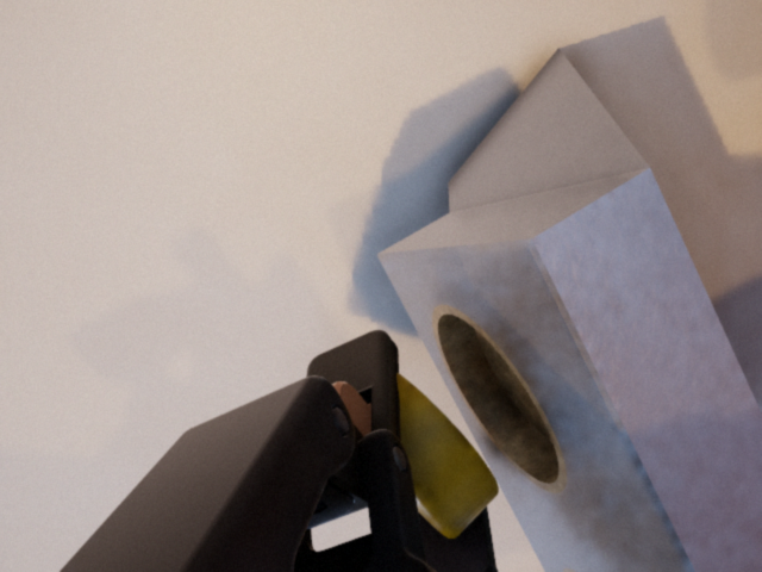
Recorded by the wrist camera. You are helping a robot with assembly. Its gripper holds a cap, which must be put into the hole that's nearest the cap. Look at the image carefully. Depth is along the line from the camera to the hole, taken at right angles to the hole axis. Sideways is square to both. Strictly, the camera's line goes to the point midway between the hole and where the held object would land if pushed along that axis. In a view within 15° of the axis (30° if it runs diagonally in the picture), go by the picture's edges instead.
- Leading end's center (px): (437, 424)
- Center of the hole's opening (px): (493, 398)
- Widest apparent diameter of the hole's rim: 200 px
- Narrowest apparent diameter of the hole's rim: 55 px
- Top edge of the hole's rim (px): (439, 317)
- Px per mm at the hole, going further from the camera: 1.3
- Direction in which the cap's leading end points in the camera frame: [0.73, -0.64, 0.23]
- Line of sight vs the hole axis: 74°
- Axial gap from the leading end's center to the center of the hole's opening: 10.9 mm
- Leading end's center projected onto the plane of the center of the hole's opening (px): (474, 400)

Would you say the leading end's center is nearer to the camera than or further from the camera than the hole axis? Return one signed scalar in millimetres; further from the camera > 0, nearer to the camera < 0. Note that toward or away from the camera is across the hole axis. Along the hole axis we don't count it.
15.0

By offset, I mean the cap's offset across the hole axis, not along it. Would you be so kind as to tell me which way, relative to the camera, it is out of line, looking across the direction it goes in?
Away from the camera

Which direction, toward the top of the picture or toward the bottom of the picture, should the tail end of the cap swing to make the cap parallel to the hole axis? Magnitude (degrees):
11° up
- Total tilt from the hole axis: 11°
